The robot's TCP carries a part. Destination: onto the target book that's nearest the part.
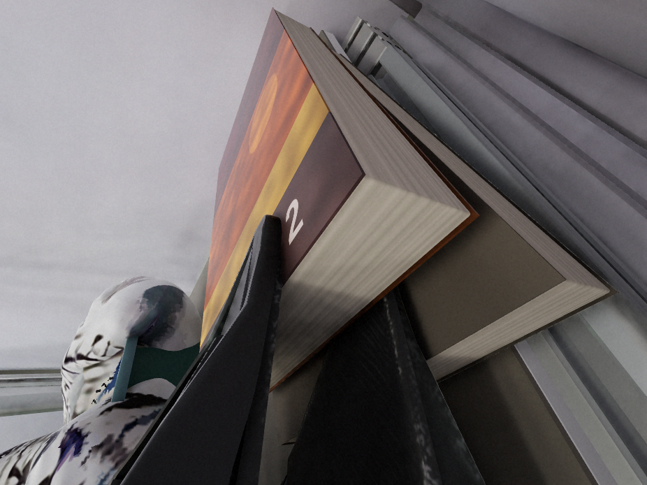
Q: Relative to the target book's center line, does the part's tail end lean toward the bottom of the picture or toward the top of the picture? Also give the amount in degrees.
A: 0 deg
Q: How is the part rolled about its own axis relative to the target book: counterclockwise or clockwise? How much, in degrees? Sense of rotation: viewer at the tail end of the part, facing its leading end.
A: 1 deg clockwise
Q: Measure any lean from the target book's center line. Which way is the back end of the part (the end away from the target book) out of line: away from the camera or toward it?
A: Away from the camera
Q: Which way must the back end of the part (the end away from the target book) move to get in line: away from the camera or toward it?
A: Toward it
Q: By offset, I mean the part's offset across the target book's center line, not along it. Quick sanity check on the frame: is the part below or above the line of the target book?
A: Above
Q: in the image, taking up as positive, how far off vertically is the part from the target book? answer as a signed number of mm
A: +6 mm
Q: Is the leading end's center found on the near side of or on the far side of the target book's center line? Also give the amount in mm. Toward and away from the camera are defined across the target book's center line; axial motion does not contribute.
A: 5 mm to the far side
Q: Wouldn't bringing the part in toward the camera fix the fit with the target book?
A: Yes
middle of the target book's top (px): [299, 196]
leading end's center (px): [287, 183]
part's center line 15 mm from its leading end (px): [263, 176]
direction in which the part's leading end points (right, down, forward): [0.90, 0.22, 0.37]
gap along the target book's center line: 7 mm
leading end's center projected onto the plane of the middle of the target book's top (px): [298, 186]
